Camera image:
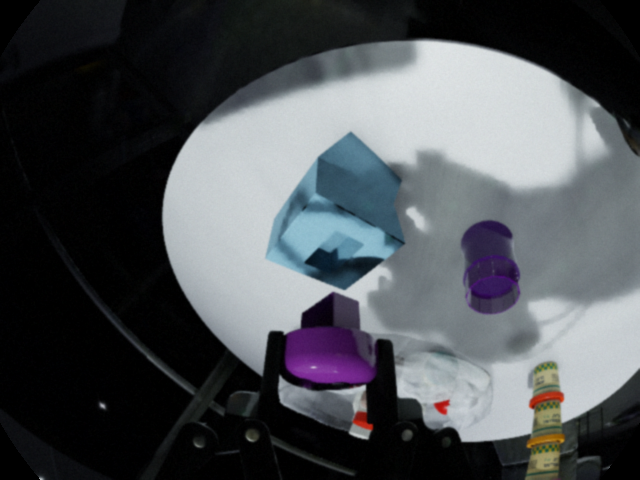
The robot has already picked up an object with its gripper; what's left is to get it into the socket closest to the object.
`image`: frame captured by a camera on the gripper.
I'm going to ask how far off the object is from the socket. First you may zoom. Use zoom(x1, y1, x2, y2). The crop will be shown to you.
zoom(190, 190, 460, 460)
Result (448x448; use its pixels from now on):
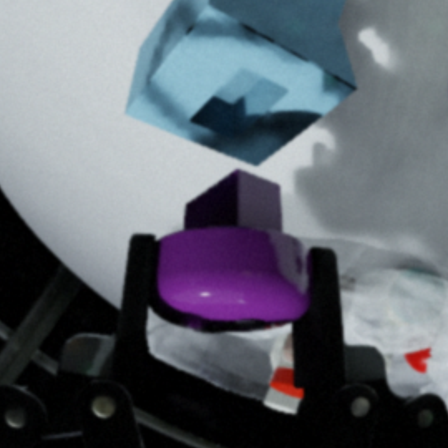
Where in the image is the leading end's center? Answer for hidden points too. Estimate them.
x=230, y=194
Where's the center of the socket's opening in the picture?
x=237, y=106
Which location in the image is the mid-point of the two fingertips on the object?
x=230, y=247
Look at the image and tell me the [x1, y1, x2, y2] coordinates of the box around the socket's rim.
[188, 65, 290, 139]
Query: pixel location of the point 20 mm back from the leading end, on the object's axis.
x=229, y=256
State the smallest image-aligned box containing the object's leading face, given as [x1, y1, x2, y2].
[184, 166, 281, 217]
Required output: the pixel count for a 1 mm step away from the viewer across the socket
2.0
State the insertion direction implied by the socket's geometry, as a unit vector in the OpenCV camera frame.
[0.03, -0.72, 0.70]
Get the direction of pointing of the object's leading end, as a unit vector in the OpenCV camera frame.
[0.03, -0.72, 0.69]
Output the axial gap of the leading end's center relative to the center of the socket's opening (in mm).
26
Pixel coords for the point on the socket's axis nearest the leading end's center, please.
x=238, y=177
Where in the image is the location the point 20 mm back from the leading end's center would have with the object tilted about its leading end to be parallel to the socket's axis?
x=230, y=256
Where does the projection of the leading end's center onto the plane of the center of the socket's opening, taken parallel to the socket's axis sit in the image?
x=230, y=126
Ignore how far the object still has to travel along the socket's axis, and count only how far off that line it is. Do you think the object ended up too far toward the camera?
No
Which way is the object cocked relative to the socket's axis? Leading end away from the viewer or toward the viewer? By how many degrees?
0°
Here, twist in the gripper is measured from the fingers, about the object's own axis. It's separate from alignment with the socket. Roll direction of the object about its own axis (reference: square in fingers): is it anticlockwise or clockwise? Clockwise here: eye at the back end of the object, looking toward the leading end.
Clockwise
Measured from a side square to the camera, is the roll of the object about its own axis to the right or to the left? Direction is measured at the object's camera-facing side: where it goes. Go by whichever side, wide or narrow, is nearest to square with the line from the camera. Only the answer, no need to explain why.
Right
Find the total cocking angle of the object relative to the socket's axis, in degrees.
0
